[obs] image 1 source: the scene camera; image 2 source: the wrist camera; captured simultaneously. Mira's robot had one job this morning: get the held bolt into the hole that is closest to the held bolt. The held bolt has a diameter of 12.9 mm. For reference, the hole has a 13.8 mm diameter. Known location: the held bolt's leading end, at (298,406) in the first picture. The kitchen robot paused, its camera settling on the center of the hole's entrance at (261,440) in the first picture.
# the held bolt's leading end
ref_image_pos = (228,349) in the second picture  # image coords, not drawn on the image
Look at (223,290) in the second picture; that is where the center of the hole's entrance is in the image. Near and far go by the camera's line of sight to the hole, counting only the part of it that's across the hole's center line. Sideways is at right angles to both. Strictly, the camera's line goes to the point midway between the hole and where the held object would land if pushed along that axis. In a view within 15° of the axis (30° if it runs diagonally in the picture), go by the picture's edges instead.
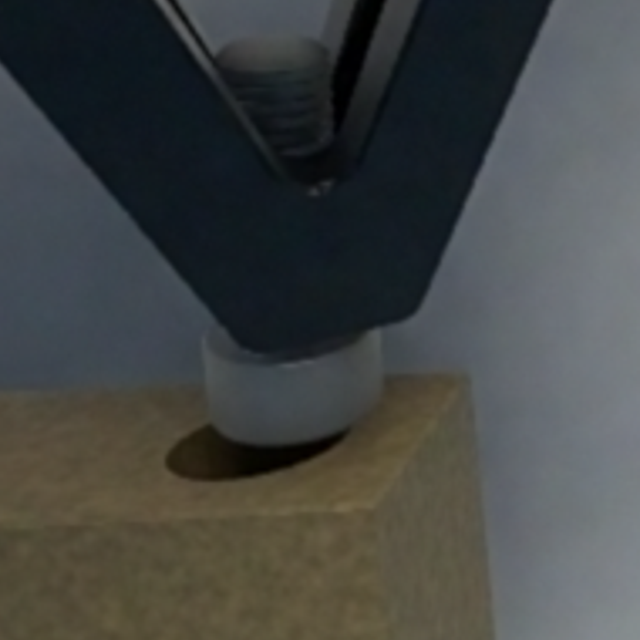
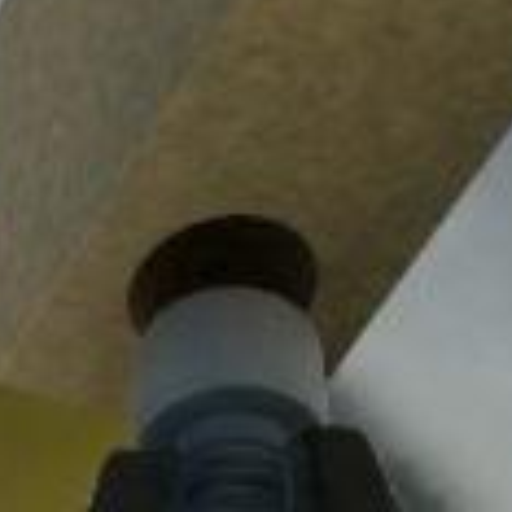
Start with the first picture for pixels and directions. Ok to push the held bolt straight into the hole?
No. Swing the held bolt's tail end 8 degrees away from the viewer, pivoting on its leading end. Move the held bolt 3.0 mm to the left. Then guide it straight in.
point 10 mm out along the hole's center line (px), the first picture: (247,331)
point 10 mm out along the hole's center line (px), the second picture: (251,413)
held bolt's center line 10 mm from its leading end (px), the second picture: (234,484)
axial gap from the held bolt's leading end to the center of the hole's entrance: 2.3 mm
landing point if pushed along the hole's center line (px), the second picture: (222,322)
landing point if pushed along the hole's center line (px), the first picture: (301,430)
